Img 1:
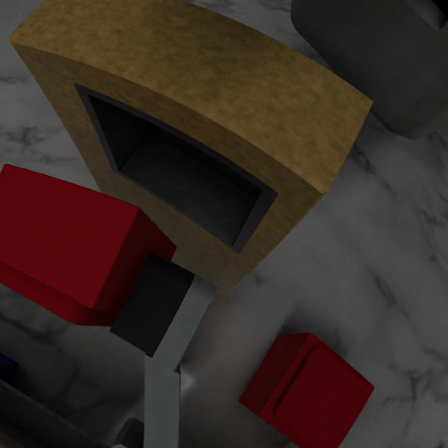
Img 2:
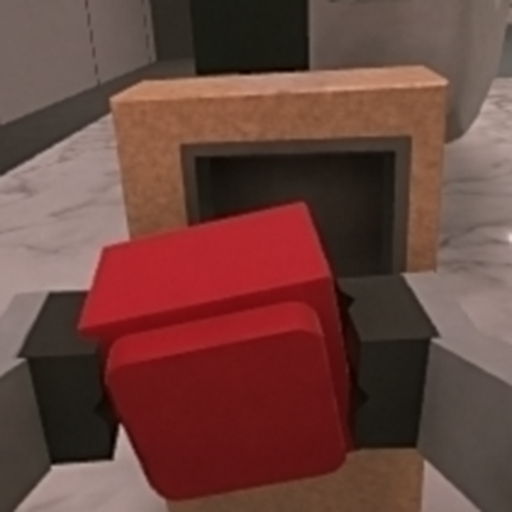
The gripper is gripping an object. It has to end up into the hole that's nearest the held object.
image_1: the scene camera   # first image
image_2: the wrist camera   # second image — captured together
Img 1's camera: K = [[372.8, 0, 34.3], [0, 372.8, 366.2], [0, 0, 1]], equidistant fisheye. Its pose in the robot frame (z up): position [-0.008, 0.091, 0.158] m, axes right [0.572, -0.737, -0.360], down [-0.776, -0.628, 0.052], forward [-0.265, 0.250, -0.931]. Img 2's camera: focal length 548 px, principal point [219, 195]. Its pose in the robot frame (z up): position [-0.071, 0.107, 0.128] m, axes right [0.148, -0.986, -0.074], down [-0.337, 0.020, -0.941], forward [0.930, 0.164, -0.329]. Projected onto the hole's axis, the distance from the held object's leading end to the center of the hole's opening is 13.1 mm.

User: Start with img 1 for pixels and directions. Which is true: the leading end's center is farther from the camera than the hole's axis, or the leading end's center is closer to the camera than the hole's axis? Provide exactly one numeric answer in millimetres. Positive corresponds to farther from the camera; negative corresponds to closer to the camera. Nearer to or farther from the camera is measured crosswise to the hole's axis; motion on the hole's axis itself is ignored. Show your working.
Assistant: Img 1: leading end at [98, 204], hole at [173, 176]
Img 2: leading end at [225, 304], hole at [294, 244]
Let g be the gap along the axis, d the offset away from img 1's camera, and s the offset to the right in img 1
s ≈ -9.1 mm
In img 1 it looks 14.9 mm out along the axis: 0.93 g + 0.36 d + 0.02 s = 14.9
In img 2 it looks 10.5 mm out along the axis: 0.42 g + 0.88 d + 0.23 s = 10.5
Solving: g = 13.1 mm, d = 8.1 mm
So: +8.1

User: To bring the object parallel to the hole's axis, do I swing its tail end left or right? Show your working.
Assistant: Leading end at [98, 204]
20 mm back along its center line: [62, 285]
If it were straight, that would be at [46, 276]
The difference has a component of 17.8 px right
At about 4.47 px/mm, that's 17.8 / 4.47 = 4.0 mm
Its tail end leans asin(4.0 / 20) = 12° that way, so its leading end points left
So: Left

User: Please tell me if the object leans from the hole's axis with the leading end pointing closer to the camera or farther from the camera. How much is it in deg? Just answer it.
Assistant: 4° closer

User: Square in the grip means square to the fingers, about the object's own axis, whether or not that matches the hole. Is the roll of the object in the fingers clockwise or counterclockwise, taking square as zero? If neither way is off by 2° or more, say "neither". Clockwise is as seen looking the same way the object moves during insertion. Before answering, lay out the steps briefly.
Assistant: Across its leading end, its midline runs from [43, 185] to [162, 230]
Square in the fingers, that would run from [38, 181] to [164, 233]
So it's rolled about 11° counterclockwise
So: Counterclockwise

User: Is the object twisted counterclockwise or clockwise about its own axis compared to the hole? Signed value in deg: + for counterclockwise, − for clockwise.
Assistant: +9
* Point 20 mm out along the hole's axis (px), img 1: [118, 251]
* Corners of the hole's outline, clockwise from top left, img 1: [87, 94], [262, 189], [232, 246], [118, 171]
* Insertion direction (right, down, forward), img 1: [0.57, -0.78, -0.26]
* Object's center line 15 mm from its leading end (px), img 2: [229, 372]
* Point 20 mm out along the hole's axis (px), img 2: [292, 302]
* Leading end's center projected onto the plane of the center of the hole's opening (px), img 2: [235, 268]
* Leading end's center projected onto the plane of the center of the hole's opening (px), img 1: [131, 160]
